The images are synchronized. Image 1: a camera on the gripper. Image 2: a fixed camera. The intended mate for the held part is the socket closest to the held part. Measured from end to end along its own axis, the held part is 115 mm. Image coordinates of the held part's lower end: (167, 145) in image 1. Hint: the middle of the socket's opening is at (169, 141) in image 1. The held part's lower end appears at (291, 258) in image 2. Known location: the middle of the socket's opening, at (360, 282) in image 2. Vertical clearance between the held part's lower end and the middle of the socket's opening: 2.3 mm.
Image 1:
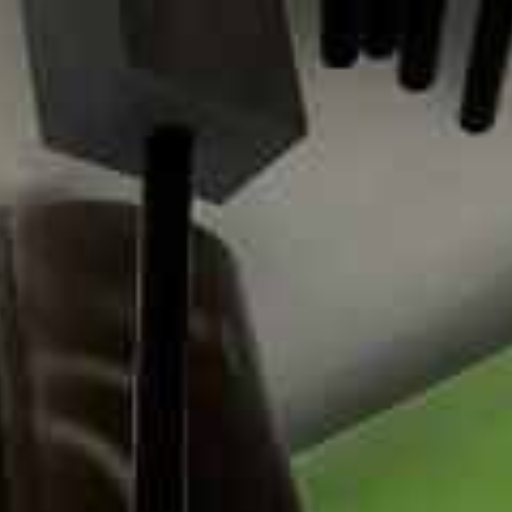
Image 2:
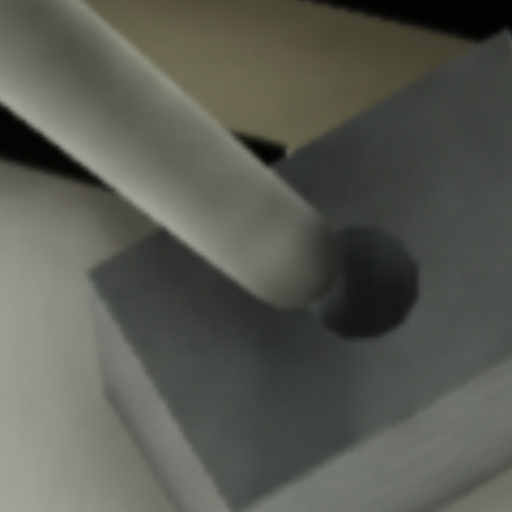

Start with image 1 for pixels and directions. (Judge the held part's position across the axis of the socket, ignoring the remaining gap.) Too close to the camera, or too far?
Too close.
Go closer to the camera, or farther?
Farther.
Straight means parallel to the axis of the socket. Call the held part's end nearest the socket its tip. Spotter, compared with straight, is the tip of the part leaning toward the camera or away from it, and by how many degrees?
Away from the camera, 5°
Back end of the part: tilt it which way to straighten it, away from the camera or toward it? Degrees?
Away from the camera, 5°
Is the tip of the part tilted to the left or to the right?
The tip is tilted to the right.
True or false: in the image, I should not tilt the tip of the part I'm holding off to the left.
False
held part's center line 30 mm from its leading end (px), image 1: (159, 464)
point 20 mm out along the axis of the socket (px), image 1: (205, 347)
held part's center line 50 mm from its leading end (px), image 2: (105, 104)
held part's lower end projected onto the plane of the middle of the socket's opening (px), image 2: (291, 271)
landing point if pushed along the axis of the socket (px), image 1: (163, 121)
